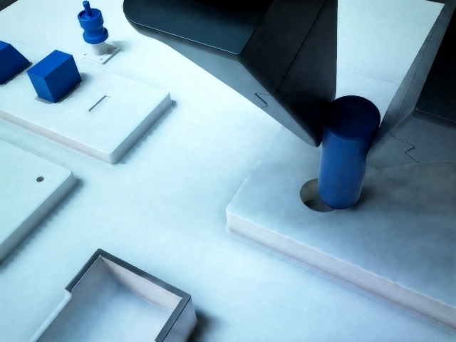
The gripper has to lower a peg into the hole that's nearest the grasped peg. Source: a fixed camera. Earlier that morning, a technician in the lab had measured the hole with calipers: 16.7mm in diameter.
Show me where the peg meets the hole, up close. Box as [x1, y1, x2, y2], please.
[216, 20, 456, 260]
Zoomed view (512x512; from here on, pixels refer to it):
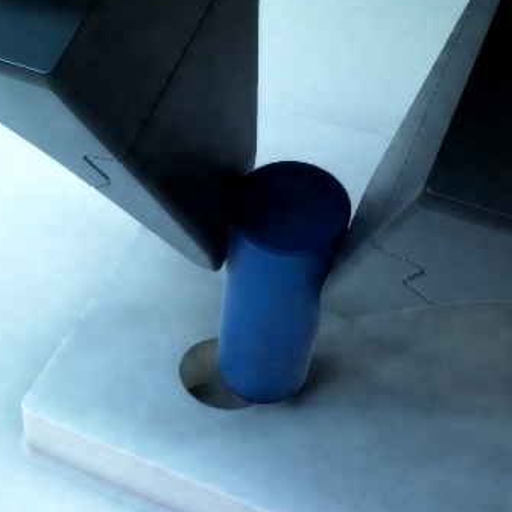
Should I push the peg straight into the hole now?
Not yet. Swing the peg's tail end 13° further from the camera, pivoting on its leading end. Move the peg 6.1 mm to the left. Then push it straight in.
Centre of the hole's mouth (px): (225, 372)
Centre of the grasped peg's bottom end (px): (261, 364)
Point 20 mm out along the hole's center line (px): (238, 298)
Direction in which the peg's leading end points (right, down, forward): [0.13, 0.48, 0.87]
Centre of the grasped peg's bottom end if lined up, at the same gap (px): (227, 360)
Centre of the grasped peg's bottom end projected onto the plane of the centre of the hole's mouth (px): (259, 376)
